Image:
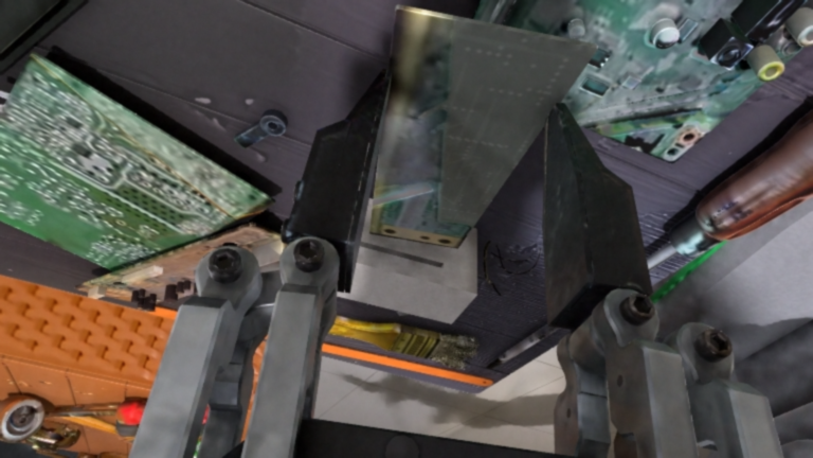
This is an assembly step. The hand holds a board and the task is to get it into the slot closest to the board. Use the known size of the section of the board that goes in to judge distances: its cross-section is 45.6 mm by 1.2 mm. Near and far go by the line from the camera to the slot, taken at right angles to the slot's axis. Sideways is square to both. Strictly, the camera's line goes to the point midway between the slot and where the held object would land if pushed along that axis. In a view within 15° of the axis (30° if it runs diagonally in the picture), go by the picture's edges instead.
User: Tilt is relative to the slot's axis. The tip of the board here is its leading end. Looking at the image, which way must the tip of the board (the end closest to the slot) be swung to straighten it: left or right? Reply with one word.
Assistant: left
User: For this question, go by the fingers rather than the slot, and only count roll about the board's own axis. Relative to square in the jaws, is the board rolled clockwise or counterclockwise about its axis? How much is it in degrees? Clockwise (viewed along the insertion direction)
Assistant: 1 degree counterclockwise
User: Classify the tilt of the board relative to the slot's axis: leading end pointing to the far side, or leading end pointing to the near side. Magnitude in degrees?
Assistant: 21 degrees to the far side
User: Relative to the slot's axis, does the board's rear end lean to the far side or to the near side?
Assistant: near side
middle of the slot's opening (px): (401, 254)
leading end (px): (414, 240)
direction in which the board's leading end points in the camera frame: [-0.11, 0.33, 0.94]
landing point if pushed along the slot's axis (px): (405, 255)
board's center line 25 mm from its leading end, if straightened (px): (431, 210)
